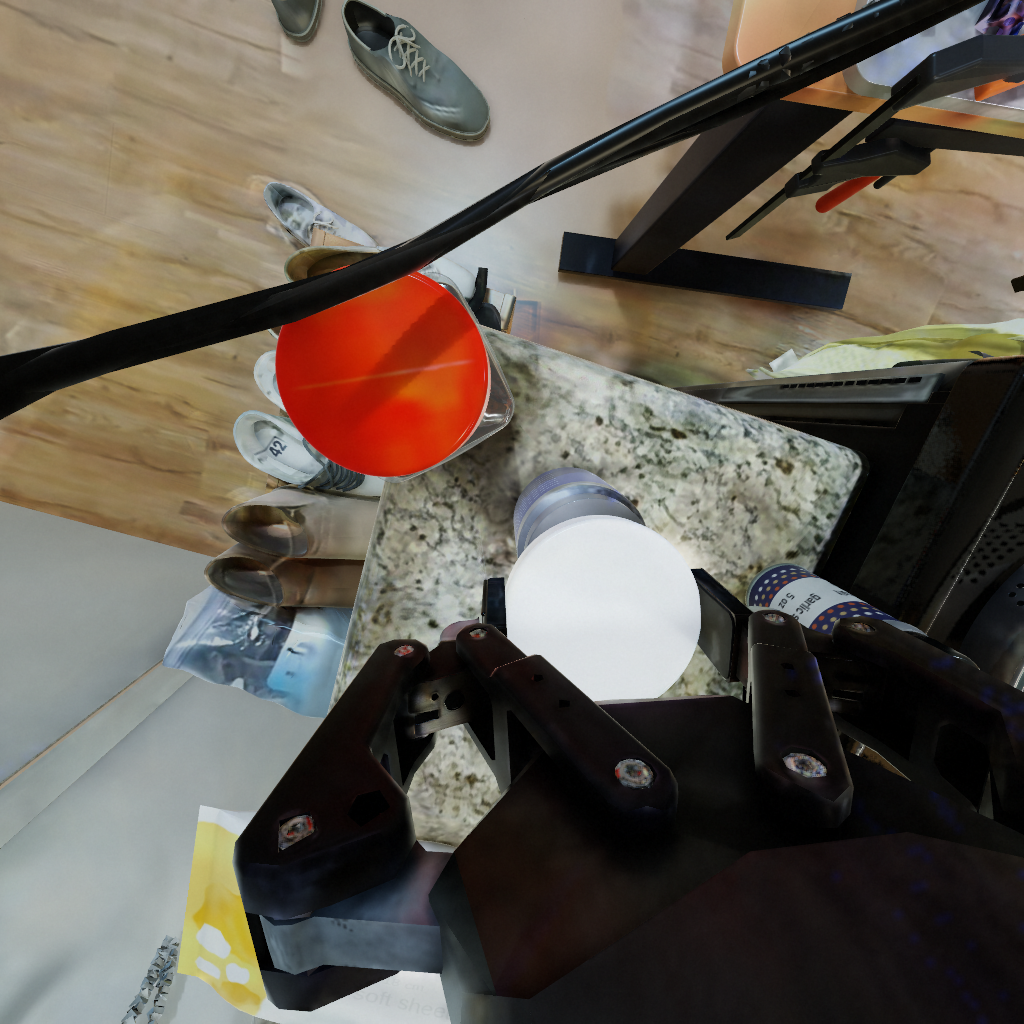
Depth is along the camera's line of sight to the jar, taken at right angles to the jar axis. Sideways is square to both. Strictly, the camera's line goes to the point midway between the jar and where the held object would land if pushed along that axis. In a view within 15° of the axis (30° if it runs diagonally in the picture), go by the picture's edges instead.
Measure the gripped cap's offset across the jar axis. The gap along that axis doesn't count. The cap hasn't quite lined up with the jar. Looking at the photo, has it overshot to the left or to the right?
It has overshot to the left.
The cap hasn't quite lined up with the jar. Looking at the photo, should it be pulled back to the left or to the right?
It should be pulled back to the right.
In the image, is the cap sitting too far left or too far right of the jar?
Left
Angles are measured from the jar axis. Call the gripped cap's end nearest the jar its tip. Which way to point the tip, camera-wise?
Toward the camera.
